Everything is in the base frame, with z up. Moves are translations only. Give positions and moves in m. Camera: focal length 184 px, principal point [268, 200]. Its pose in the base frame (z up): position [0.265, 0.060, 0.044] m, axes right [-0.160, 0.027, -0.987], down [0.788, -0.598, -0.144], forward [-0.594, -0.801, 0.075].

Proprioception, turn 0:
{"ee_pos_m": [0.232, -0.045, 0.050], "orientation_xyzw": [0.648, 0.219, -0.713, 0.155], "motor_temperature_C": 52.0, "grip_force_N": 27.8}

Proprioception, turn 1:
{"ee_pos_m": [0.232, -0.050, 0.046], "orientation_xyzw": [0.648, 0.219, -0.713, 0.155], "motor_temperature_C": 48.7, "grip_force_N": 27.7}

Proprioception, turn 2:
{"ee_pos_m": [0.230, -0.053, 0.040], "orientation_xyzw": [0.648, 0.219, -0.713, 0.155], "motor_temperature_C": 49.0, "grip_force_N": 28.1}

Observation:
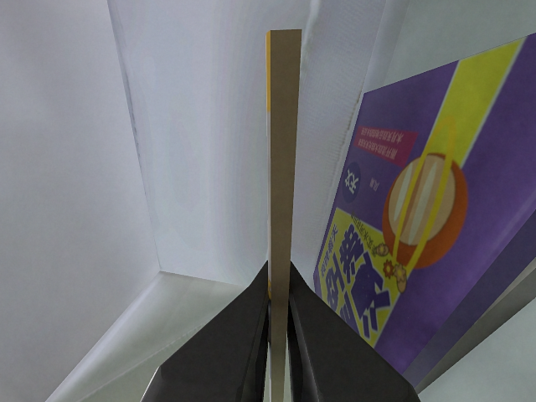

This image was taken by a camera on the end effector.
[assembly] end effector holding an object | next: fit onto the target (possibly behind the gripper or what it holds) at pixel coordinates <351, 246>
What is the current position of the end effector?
[0.230, -0.053, 0.040]
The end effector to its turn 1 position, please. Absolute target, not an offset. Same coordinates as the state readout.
[0.232, -0.050, 0.046]
